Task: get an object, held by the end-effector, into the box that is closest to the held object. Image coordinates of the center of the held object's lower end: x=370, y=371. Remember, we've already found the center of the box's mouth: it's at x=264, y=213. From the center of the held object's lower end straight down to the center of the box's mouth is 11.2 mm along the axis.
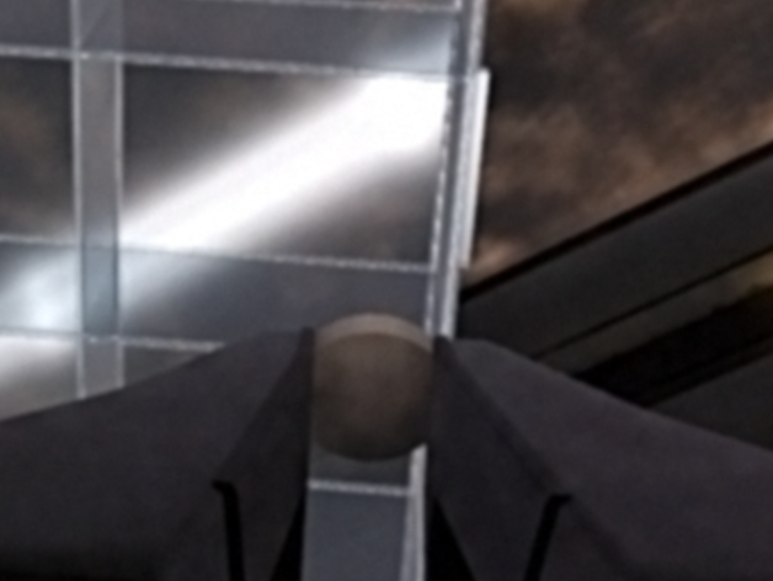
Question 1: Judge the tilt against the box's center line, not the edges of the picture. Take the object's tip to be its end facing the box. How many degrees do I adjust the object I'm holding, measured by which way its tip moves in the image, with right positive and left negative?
4°
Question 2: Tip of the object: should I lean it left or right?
Right.
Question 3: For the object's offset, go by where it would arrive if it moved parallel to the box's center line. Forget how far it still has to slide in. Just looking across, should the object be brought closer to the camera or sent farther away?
closer
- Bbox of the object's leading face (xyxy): [293, 306, 448, 433]
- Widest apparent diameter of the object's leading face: 155 px
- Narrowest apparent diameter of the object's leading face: 126 px
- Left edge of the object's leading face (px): x=293, y=362
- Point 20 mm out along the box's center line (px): x=238, y=321
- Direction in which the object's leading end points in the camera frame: [0.04, -0.57, 0.82]
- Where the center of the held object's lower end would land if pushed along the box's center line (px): x=375, y=308
